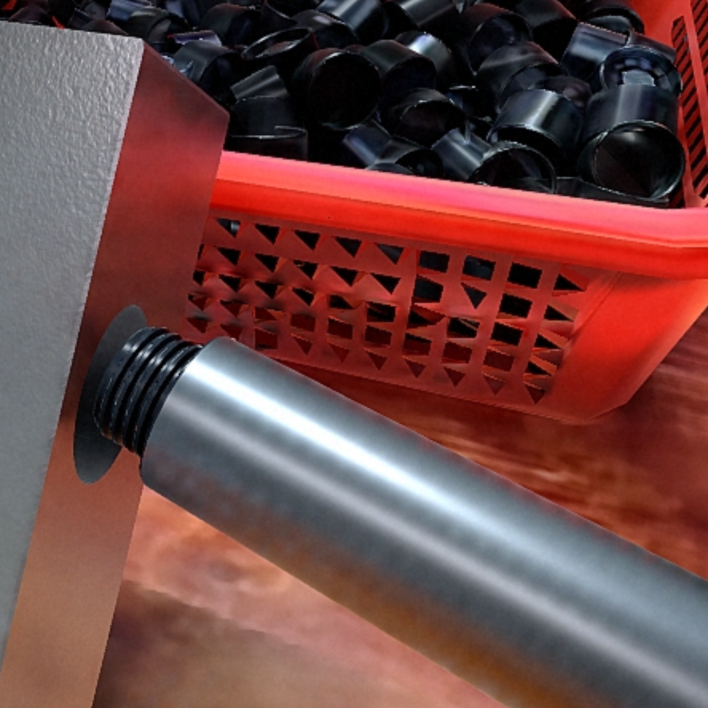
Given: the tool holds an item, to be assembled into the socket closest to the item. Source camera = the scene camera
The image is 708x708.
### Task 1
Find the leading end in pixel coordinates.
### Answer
(125, 376)

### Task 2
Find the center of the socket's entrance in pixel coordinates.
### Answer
(113, 394)

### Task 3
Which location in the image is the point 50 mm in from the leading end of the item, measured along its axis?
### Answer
(433, 549)

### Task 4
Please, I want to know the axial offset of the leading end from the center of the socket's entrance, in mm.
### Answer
4.7 mm

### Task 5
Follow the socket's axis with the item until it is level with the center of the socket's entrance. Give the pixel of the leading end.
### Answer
(97, 368)

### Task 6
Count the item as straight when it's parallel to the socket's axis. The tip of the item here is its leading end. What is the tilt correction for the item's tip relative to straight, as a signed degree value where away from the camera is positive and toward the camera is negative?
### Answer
-3°

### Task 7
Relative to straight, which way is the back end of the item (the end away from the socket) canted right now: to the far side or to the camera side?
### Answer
Camera side

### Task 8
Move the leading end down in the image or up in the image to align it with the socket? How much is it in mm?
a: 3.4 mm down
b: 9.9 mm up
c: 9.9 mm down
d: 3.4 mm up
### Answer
a

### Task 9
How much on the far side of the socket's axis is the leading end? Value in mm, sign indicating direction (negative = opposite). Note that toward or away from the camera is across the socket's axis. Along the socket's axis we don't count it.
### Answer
-11.2

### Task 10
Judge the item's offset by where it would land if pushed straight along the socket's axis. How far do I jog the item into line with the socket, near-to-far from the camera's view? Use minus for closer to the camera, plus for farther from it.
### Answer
+11.2 mm

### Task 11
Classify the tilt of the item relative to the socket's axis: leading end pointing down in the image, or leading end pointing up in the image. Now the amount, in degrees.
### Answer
Up, 13°

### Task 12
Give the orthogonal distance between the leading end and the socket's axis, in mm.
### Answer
11.7 mm
